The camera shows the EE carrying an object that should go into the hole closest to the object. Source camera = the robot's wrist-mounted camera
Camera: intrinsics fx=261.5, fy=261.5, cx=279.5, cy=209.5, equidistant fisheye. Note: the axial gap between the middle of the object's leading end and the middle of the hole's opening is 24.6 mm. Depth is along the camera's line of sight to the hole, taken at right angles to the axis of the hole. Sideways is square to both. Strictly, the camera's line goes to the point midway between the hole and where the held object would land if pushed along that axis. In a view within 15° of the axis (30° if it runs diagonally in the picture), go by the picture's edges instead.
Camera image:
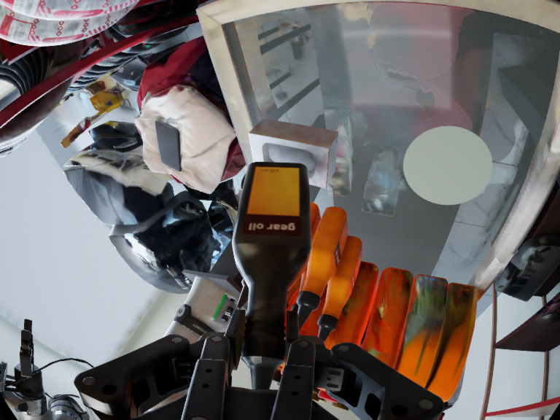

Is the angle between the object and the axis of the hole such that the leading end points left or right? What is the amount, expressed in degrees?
left, 18°

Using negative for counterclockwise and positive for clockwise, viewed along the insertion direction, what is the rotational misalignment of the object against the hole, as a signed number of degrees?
+4°

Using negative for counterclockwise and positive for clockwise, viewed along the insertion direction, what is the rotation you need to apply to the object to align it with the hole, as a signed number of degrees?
-4°

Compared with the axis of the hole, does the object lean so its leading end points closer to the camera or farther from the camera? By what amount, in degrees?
farther, 13°

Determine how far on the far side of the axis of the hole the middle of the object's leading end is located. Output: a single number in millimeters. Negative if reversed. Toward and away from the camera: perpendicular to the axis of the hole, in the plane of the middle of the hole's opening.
1

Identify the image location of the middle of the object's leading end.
(277, 175)

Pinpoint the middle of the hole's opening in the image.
(287, 160)

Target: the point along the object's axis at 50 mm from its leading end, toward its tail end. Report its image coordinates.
(274, 212)

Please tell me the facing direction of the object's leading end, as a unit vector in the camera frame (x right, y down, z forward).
[0.05, -0.72, 0.70]

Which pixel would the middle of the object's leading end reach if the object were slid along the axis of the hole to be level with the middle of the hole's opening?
(287, 160)
